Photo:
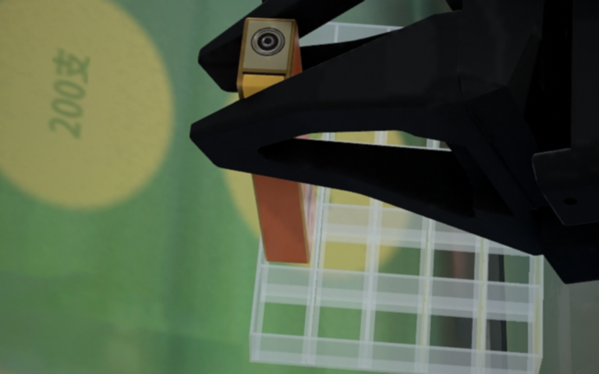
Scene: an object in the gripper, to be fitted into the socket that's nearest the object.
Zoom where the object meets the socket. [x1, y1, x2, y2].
[190, 130, 370, 310]
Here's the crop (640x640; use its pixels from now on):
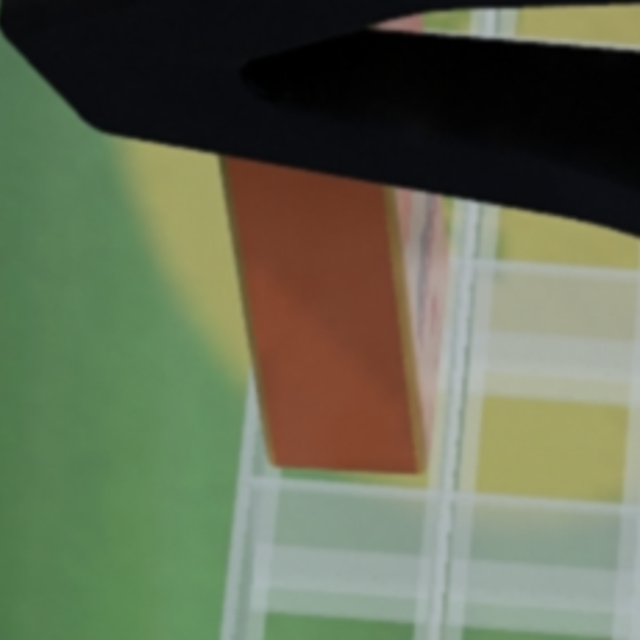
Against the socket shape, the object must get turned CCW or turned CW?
CCW
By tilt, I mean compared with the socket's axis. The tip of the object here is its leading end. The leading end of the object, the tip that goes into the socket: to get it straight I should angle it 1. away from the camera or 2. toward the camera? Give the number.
2
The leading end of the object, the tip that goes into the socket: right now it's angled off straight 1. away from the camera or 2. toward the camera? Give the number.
1
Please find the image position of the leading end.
[359, 364]
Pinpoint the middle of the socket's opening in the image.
[358, 369]
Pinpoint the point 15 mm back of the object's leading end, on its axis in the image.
[345, 260]
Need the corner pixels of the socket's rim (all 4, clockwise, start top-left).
[275, 255], [458, 266], [442, 485], [255, 473]
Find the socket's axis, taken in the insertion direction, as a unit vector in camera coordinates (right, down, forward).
[-0.01, 0.56, 0.83]
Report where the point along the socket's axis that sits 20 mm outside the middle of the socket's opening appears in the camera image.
[361, 210]
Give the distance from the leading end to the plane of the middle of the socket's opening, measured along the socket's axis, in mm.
1 mm
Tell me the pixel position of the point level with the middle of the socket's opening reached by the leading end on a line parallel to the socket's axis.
[359, 376]
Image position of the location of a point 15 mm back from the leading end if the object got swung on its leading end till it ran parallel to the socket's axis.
[361, 246]
